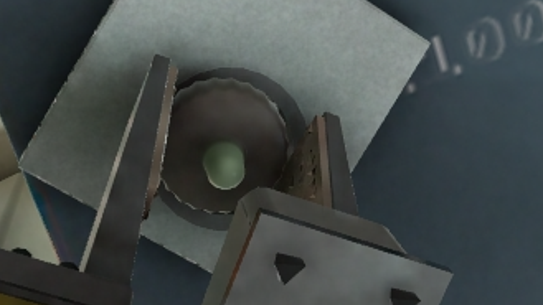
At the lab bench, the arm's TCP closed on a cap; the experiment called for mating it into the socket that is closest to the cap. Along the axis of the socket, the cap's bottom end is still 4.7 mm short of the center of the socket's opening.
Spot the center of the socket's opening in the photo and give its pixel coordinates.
(228, 150)
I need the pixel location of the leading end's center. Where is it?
(219, 140)
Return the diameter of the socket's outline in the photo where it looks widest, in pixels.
133 px
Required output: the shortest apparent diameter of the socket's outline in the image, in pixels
129 px
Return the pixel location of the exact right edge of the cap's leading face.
(285, 141)
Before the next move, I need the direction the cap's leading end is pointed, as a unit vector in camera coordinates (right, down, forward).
[-0.05, -0.34, 0.94]
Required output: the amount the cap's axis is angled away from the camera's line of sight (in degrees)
20.5°
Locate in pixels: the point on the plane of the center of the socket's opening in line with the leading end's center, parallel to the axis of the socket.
(216, 138)
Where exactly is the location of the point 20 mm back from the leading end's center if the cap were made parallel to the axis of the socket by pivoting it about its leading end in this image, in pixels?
(232, 153)
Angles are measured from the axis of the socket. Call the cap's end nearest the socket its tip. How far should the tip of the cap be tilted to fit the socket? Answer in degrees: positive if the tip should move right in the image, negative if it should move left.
-5.1°
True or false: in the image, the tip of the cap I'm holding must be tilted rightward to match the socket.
False
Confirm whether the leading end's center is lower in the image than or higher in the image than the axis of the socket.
Higher
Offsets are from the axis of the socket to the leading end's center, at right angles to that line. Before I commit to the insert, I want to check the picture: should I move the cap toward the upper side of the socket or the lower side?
Move it toward the lower side in the picture.
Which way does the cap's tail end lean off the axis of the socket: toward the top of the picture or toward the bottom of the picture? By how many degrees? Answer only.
Down, 11.0°
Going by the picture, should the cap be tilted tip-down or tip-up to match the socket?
tip-down
